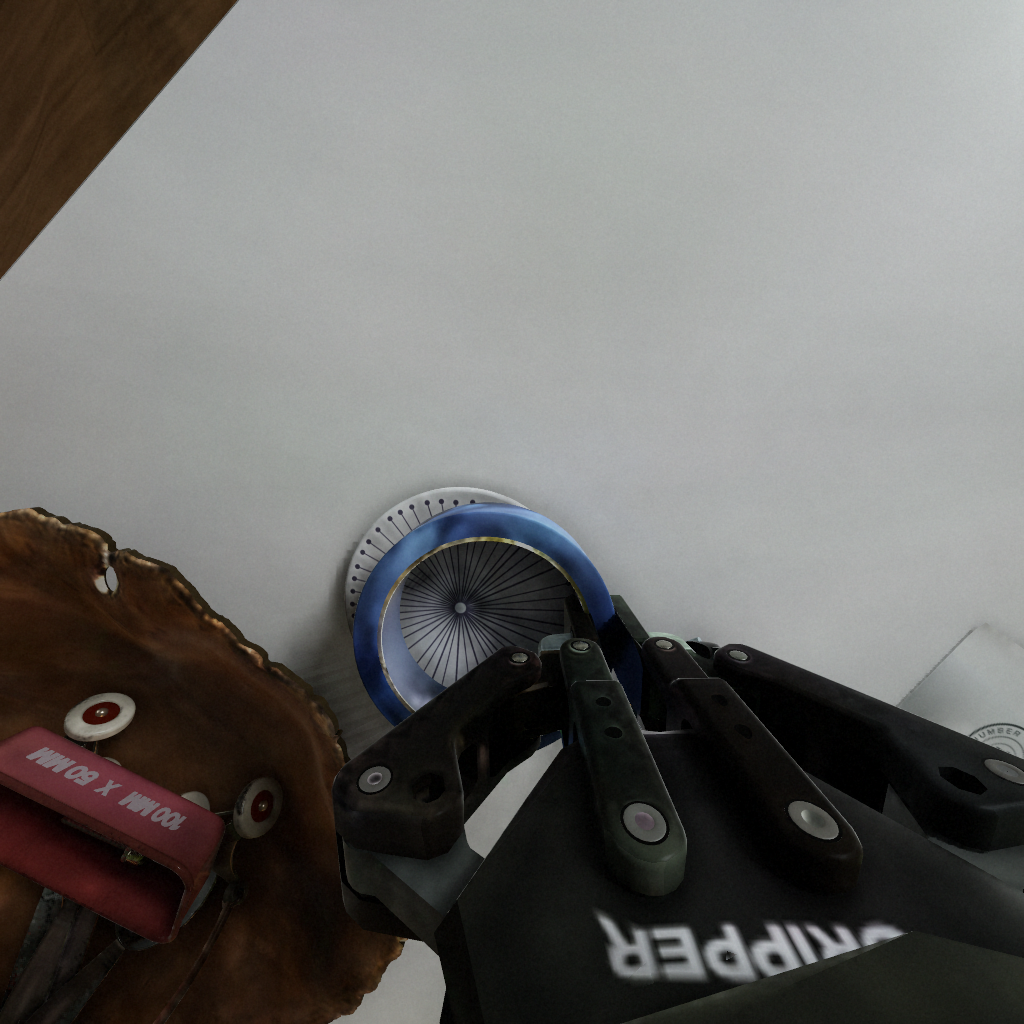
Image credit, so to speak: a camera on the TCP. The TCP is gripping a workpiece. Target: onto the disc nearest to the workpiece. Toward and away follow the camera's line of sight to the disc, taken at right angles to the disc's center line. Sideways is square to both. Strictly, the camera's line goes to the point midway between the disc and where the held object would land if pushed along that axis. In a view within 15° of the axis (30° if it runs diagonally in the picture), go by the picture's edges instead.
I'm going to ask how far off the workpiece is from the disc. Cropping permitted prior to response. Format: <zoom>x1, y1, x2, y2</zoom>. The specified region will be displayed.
<zoom>250, 370, 760, 880</zoom>
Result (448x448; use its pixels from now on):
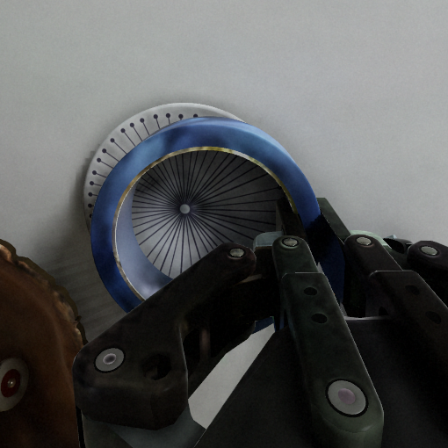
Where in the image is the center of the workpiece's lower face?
(209, 215)
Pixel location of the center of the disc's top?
(184, 209)
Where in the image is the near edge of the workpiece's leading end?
(248, 123)
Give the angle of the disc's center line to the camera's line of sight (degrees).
25°
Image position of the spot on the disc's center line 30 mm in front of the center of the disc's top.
(169, 238)
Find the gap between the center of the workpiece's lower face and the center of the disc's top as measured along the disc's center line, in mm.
4.7 mm
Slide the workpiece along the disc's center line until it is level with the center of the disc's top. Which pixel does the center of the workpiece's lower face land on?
(210, 211)
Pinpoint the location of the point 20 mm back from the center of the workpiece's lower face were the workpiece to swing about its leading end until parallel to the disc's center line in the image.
(203, 235)
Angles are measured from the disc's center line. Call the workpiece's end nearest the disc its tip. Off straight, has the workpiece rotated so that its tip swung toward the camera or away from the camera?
Away from the camera
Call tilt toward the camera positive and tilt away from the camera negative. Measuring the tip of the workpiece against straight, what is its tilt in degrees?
-2°
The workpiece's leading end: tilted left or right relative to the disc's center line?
Left
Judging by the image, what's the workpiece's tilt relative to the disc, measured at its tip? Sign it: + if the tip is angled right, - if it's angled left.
-4°
